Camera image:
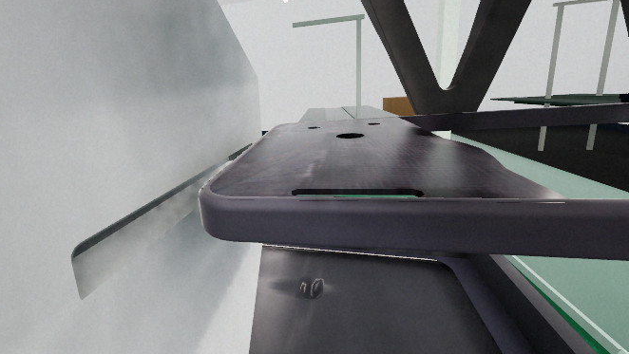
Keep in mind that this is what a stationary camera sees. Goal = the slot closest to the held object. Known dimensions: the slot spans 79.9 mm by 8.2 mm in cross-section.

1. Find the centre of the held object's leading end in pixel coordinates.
[251, 153]
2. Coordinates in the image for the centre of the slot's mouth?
[208, 182]
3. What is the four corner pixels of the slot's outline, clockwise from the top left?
[68, 249], [252, 142], [254, 161], [80, 301]
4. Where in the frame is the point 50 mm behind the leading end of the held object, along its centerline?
[450, 147]
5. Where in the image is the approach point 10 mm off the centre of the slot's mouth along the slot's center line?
[242, 183]
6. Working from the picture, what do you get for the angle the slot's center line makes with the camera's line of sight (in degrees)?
62 degrees
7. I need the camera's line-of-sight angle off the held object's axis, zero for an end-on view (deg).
74 degrees
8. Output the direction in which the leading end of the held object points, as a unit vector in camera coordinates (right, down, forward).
[-0.97, 0.04, 0.24]
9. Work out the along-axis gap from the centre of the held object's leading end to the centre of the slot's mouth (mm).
11 mm
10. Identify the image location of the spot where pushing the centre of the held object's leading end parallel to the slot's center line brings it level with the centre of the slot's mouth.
[216, 153]
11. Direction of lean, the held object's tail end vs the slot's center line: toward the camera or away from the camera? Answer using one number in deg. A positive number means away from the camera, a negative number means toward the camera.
+3
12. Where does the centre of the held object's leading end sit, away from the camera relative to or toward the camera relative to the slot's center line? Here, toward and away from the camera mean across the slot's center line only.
away
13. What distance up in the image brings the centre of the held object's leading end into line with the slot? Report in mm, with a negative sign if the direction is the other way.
-8
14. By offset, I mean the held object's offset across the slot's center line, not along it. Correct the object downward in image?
Yes
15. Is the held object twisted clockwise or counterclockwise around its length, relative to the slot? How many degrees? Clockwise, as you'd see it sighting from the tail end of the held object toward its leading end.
counterclockwise, 2 degrees
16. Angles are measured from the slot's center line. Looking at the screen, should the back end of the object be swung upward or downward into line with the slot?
downward
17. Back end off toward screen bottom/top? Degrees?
Toward screen top, 2°
